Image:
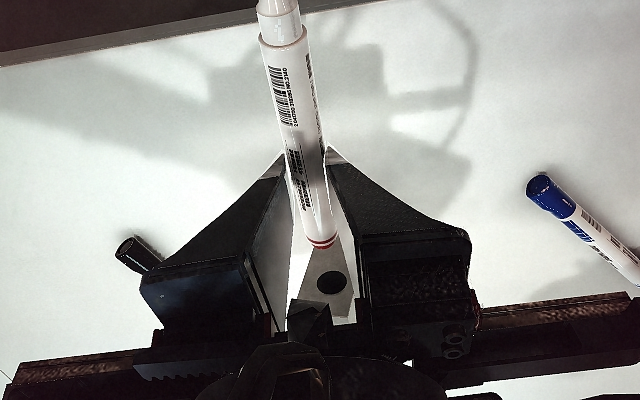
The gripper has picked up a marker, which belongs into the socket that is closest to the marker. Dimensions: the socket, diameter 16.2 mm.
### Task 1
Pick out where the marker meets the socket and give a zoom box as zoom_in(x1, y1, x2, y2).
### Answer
zoom_in(230, 110, 450, 330)
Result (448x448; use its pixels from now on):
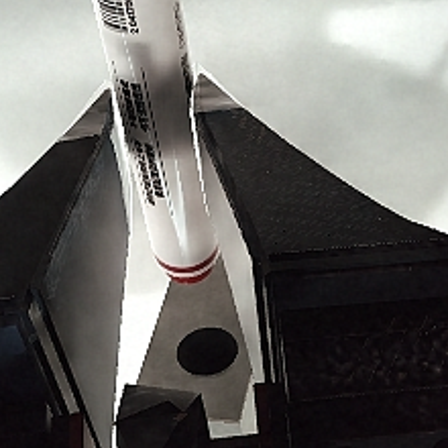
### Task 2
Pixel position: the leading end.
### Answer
(189, 264)
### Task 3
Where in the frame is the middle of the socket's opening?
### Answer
(207, 350)
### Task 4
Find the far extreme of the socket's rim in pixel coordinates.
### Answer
(202, 328)
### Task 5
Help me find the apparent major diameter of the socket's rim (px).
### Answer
62
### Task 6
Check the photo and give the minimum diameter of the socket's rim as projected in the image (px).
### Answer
47
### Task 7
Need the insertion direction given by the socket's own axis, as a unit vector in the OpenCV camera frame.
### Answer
[0.16, 0.76, 0.63]
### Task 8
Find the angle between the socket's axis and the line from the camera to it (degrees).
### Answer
41
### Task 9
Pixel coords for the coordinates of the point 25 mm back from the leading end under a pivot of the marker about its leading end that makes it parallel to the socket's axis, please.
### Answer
(171, 183)
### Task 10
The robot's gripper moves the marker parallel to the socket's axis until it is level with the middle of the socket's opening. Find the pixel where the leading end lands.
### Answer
(209, 358)
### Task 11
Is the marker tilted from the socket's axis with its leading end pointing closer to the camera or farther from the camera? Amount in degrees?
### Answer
13 deg farther
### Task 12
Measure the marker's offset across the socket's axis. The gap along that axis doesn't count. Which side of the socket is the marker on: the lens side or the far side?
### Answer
the lens side
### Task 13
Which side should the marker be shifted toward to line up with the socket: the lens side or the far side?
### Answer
the far side
